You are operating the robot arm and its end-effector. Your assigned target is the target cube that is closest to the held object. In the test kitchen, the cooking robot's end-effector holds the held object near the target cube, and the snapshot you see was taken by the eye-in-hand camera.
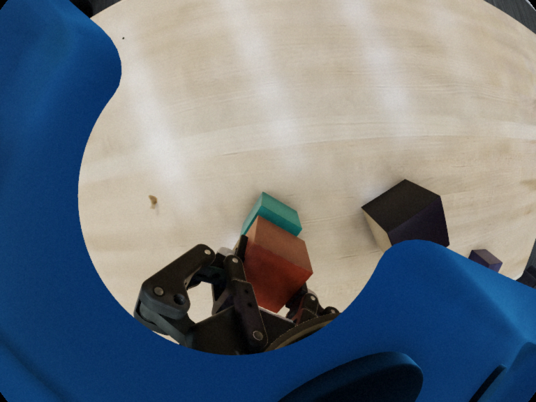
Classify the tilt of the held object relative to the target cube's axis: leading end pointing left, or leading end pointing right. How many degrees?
0 degrees
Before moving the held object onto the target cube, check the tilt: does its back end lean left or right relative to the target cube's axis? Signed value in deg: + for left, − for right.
0
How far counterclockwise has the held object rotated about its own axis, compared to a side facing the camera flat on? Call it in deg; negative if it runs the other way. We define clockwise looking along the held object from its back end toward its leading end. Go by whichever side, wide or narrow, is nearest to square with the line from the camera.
-29
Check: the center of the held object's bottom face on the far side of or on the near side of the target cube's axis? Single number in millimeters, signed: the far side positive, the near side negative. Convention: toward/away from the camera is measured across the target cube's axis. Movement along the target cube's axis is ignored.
10.2
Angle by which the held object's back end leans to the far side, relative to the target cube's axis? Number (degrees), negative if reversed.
0
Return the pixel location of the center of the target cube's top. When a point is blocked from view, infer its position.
(269, 236)
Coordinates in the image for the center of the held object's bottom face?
(267, 249)
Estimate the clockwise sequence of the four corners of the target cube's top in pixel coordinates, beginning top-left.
(261, 205), (303, 229), (277, 263), (237, 242)
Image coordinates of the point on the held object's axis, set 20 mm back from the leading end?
(267, 260)
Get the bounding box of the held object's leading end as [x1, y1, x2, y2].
[231, 214, 305, 278]
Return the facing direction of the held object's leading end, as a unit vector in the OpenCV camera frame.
[0.02, -0.32, 0.95]
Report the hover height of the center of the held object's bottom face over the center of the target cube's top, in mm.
5.8
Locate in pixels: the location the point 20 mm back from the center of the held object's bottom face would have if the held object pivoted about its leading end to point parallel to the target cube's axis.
(267, 260)
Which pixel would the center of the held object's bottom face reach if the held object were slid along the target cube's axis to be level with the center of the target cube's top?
(267, 245)
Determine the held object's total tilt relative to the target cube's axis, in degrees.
1
